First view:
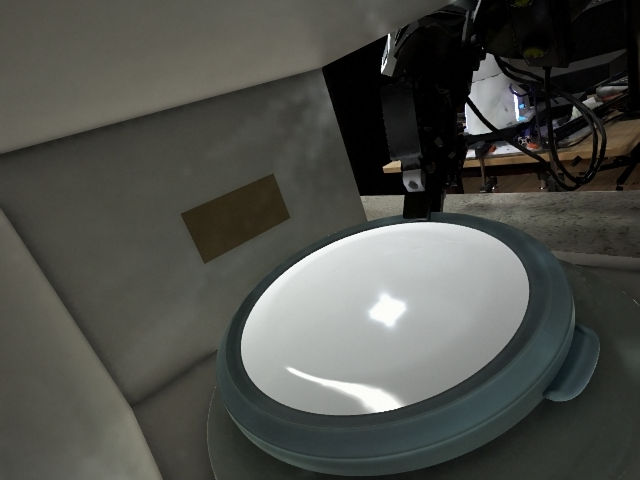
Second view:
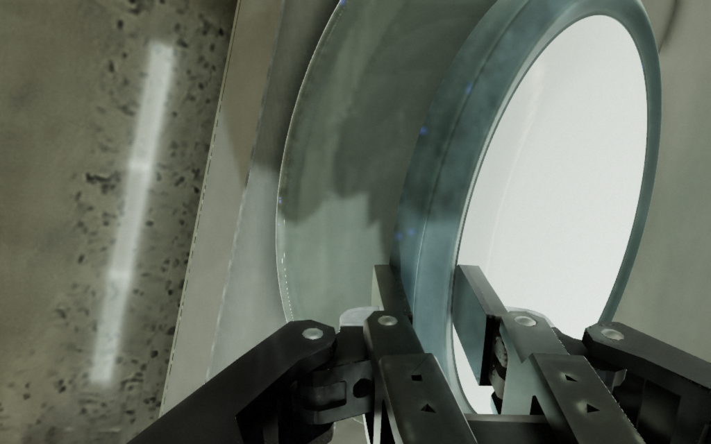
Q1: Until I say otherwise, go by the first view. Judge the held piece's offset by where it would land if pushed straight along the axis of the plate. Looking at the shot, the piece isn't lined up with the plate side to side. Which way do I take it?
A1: Right

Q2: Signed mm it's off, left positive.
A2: 7.5 mm

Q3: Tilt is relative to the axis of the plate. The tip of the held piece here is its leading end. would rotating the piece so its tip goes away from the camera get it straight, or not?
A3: no

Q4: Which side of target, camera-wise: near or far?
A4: Far.

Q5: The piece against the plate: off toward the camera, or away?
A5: away
